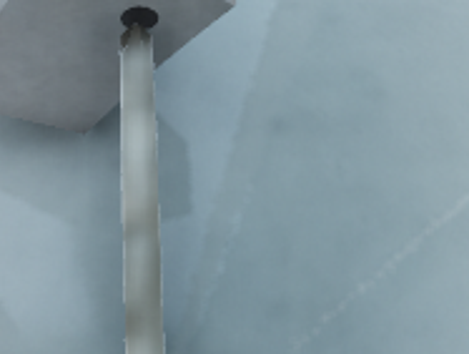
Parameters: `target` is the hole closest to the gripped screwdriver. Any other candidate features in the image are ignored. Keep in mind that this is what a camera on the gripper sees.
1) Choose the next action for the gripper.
Move the gripped screwdriver 0.0007 m right. Then push it straight in.
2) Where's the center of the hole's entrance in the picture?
[139, 18]
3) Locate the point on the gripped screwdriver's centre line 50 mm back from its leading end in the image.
[141, 273]
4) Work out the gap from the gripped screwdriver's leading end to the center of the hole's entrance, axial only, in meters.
0.0020 m
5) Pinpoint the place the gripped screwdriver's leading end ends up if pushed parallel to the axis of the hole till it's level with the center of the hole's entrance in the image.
[135, 19]
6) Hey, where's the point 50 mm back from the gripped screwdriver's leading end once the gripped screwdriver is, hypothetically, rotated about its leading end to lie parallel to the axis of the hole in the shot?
[141, 273]
